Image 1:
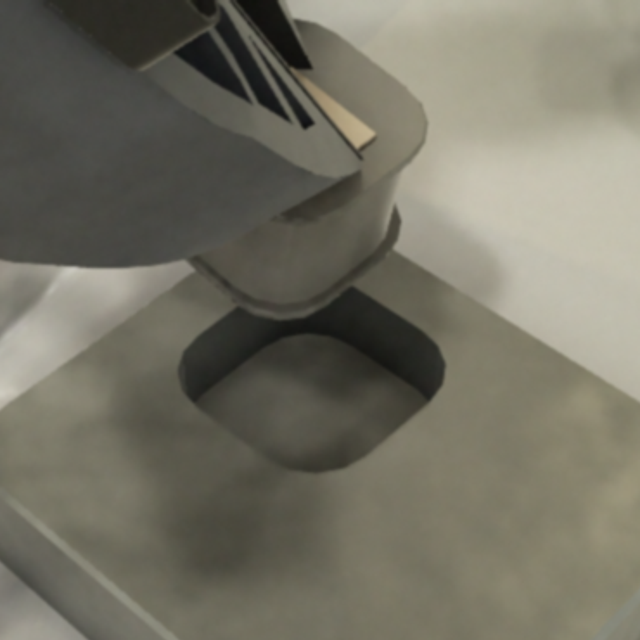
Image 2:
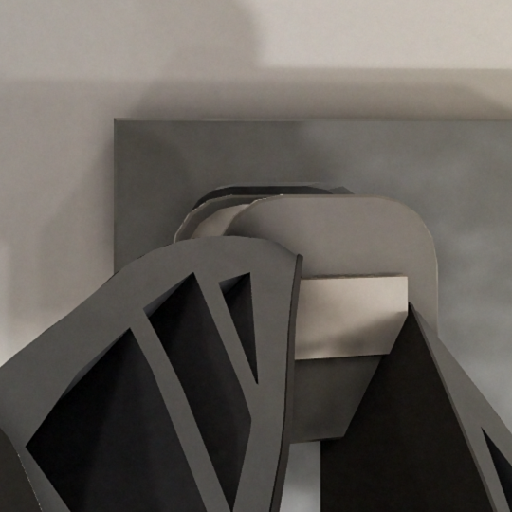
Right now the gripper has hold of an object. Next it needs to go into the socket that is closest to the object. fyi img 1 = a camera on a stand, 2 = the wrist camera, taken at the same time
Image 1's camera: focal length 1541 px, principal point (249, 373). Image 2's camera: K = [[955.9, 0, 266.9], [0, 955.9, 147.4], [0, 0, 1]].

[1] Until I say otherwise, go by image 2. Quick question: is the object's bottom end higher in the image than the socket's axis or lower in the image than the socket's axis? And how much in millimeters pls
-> 0.8 mm lower
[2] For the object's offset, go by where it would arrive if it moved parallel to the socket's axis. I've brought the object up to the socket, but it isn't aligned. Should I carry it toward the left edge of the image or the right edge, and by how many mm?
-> The right edge, 5.4 mm
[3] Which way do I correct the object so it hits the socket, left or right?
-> right
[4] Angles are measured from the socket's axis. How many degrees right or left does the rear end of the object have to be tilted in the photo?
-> 11.4° left.
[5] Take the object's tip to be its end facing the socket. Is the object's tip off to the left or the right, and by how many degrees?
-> The left, 11.4°
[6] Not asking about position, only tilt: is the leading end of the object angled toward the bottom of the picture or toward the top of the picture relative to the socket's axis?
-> up
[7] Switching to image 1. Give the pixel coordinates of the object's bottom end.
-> (277, 219)
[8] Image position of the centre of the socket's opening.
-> (311, 367)
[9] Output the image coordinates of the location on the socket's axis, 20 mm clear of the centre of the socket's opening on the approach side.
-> (312, 262)
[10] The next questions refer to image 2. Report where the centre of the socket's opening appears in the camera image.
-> (282, 283)
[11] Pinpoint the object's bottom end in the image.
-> (270, 298)
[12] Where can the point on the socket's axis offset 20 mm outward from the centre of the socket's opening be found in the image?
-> (305, 290)
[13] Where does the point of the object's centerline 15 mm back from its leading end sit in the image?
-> (314, 311)
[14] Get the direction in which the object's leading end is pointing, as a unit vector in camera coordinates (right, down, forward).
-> [-0.33, 0.05, 0.94]
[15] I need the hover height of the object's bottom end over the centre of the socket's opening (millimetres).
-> 24.6
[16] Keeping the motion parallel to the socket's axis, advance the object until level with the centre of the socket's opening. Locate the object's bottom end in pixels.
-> (248, 288)
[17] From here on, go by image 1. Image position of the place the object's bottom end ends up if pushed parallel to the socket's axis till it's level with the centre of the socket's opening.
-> (279, 350)
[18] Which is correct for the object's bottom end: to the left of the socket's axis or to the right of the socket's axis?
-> left
